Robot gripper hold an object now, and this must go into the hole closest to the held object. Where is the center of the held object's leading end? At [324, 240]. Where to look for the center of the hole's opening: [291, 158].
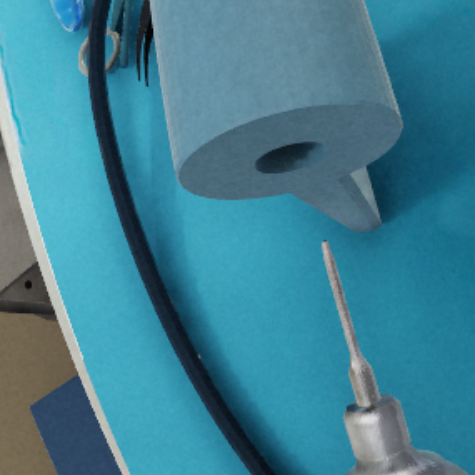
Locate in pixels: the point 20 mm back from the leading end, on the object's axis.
[358, 365]
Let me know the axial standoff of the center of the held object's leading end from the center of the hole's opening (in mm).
15.3
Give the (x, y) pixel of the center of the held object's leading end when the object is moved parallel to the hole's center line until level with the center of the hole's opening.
[300, 147]
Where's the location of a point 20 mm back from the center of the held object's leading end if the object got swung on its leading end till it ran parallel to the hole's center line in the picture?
[357, 369]
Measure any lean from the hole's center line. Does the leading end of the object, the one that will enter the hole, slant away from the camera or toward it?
toward
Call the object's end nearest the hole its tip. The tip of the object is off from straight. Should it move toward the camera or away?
away
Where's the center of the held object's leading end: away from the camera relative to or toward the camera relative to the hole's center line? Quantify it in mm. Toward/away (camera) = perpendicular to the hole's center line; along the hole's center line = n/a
3.7 mm toward
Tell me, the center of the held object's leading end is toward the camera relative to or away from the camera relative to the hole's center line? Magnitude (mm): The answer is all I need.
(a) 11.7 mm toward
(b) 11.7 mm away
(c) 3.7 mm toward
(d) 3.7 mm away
c
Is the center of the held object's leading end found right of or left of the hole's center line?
right
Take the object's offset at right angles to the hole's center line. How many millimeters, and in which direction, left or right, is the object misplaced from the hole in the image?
1.9 mm, right
